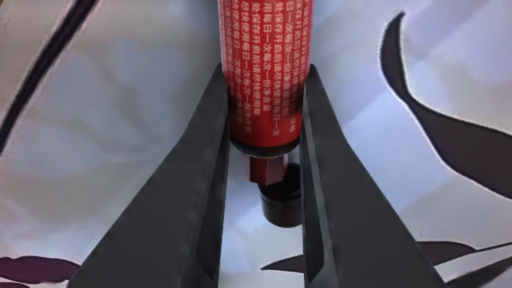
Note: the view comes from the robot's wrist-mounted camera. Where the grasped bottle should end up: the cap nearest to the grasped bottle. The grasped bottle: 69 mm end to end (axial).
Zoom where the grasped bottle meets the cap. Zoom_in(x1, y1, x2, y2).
zoom_in(170, 30, 400, 260)
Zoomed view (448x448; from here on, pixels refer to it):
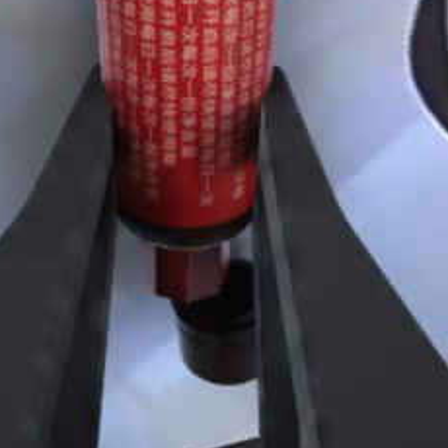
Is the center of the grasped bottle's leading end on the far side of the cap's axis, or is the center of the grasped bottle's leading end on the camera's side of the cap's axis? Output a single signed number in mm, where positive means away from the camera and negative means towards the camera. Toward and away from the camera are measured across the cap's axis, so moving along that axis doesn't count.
-1.2
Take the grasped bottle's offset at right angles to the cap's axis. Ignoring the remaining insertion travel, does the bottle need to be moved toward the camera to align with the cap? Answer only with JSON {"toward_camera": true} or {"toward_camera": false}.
{"toward_camera": false}
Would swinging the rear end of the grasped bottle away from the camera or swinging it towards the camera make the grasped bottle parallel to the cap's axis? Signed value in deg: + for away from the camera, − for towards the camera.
0
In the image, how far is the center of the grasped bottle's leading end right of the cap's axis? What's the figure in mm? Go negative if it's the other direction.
-6.6
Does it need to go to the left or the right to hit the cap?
right
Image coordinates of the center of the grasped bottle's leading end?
(184, 273)
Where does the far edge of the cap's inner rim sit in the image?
(219, 262)
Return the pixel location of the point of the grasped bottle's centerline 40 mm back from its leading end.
(186, 71)
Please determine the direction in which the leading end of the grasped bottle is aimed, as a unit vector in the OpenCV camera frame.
[0.01, 0.79, 0.62]
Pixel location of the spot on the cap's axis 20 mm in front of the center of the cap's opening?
(214, 204)
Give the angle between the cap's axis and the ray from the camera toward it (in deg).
46°
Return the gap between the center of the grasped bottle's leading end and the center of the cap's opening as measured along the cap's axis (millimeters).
6.3 mm
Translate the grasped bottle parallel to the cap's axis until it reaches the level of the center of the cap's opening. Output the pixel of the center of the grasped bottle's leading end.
(188, 298)
